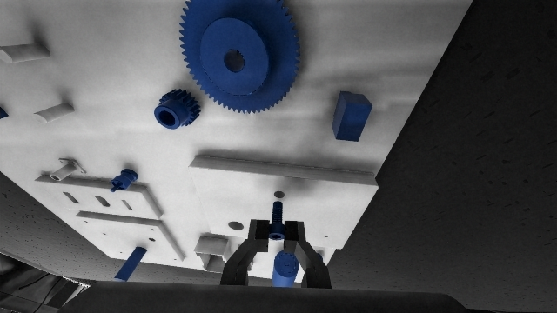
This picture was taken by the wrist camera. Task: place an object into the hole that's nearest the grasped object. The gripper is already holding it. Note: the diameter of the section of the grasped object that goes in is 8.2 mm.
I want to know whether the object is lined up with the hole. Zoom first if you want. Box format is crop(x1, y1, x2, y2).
crop(230, 160, 330, 260)
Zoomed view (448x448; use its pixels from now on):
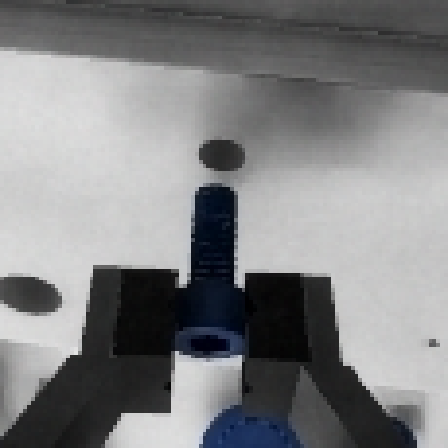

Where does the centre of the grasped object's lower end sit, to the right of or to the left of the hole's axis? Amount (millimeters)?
left, 0.3 mm

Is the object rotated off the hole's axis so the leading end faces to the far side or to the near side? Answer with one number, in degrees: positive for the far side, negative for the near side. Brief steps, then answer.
If it were straight, the object would be seen about 53° from end-on
It's seen about 58° from end-on
Its tail end leans 58 - 53 = 5° to the far side, so its leading end points to the near side
Final answer: -5

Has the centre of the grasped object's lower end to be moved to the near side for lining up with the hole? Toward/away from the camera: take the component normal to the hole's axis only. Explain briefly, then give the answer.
Leading end at [215, 194], hole at [221, 156]
Gap along the axis ≈ 3.9 mm
Pushed straight in, it lands at [217, 178]
Its miss has a component of 22.2 px to the far side
Scale that way ≈ 3.33 px/mm
Offset = 22.2 / 3.33 = 6.7 mm
Final answer: yes

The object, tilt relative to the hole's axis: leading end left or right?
left

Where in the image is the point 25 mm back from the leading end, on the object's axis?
[210, 324]

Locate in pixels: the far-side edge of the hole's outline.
[220, 171]

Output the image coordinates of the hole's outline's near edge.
[223, 140]

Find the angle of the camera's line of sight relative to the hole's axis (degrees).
51°

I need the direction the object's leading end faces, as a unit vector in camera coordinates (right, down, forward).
[0.03, -0.68, 0.74]

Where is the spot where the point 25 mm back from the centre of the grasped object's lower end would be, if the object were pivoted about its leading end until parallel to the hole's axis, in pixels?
[200, 318]
